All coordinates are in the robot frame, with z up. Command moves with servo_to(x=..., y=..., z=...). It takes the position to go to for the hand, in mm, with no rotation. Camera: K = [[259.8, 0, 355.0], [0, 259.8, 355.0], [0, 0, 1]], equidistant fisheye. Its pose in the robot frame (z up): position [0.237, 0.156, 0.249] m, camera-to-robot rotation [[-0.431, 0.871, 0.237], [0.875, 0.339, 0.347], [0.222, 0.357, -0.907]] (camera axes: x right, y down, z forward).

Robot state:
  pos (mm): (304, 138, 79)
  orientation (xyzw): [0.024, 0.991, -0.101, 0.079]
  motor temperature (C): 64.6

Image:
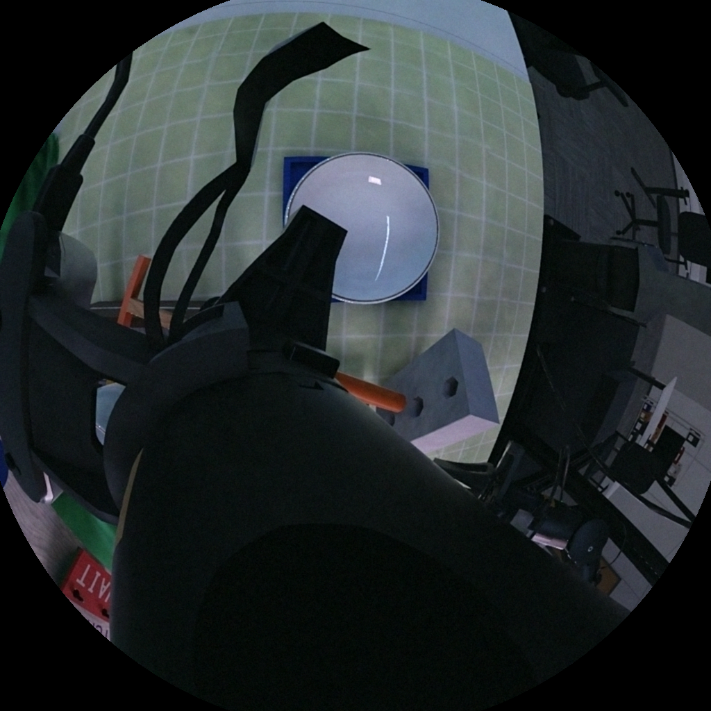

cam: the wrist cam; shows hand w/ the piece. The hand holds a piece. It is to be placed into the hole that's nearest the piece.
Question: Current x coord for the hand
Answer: 304
